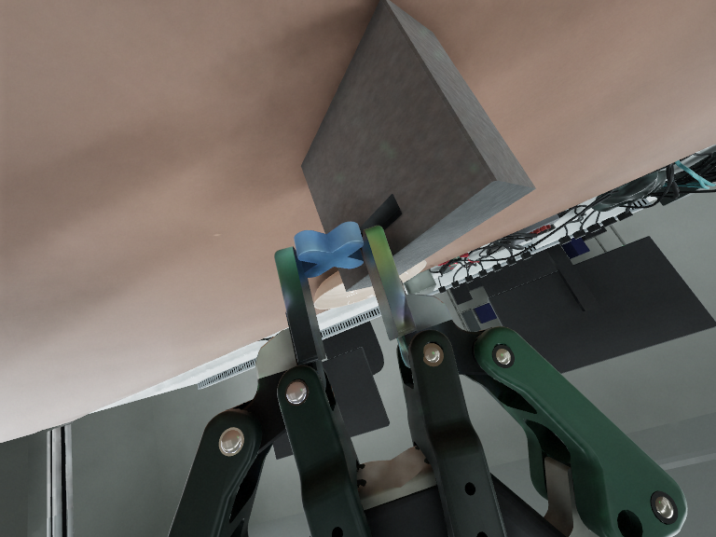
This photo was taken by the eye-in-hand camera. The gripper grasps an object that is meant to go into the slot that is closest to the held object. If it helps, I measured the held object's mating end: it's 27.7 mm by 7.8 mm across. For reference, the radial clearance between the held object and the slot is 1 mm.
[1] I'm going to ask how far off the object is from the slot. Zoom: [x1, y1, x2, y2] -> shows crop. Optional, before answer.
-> [240, 160, 440, 360]
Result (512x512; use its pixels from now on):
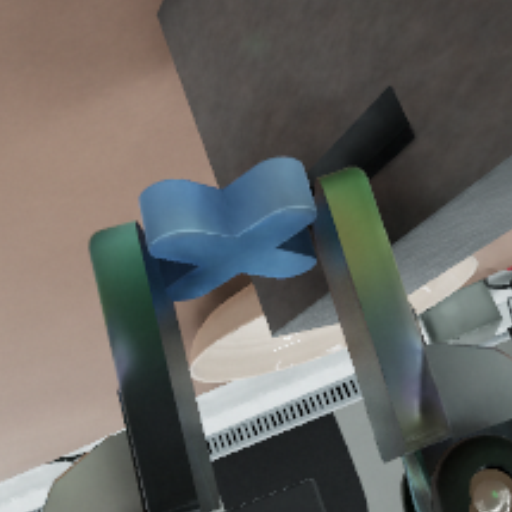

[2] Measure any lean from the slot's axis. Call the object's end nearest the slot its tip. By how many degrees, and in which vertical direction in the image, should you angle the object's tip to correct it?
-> 12° up

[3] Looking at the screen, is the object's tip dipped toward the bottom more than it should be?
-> Yes

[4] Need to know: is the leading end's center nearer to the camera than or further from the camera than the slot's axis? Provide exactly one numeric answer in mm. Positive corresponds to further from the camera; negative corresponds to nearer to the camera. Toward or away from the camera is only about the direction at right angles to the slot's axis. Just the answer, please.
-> +1

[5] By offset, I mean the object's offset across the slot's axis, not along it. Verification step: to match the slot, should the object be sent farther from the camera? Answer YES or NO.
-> NO

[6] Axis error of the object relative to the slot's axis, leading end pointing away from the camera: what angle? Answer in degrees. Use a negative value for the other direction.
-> +9

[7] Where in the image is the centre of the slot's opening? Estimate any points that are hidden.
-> x=347, y=165

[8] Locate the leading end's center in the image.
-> x=303, y=248

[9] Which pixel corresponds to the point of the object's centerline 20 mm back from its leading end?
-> x=207, y=231

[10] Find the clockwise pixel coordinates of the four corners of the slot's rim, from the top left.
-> x=390, y=84, x=416, y=137, x=311, y=233, x=293, y=186

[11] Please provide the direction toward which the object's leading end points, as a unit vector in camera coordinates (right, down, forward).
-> [0.68, 0.09, 0.73]

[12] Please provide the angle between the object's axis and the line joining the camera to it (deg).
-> 43°

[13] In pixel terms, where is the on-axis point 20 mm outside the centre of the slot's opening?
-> x=248, y=166

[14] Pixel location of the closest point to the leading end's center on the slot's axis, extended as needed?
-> x=303, y=165

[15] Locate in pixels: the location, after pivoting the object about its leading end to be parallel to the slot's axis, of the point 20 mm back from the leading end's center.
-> x=194, y=261

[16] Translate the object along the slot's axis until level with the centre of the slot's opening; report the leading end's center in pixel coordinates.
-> x=346, y=243
